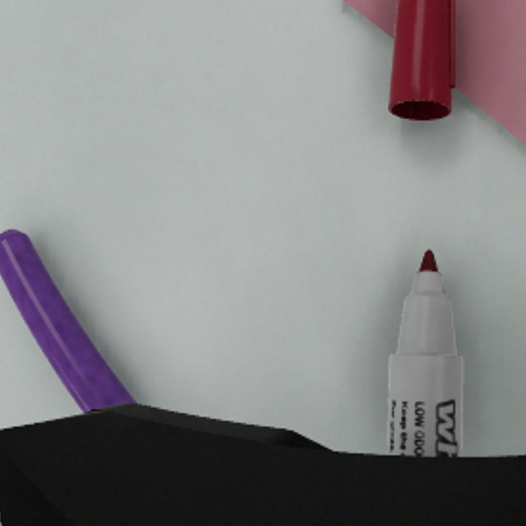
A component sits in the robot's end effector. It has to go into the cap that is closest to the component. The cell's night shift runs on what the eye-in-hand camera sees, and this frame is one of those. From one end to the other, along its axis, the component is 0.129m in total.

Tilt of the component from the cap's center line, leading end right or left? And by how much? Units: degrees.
0 degrees
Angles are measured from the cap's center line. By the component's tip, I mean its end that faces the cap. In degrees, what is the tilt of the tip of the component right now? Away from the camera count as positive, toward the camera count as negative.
+13°
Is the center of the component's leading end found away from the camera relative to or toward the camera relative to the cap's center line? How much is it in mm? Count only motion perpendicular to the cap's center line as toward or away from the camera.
Away, 2.0 mm
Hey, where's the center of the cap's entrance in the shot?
[420, 110]
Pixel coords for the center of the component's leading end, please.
[429, 248]
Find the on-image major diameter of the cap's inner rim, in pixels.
57 px
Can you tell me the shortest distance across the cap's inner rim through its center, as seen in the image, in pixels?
19 px
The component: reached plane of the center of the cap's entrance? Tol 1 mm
No
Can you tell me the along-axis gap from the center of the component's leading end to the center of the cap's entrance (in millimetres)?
32.8 mm
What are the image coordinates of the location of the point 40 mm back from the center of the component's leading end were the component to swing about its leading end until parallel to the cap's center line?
[424, 415]
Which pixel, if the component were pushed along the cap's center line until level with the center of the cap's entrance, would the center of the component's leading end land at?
[432, 114]
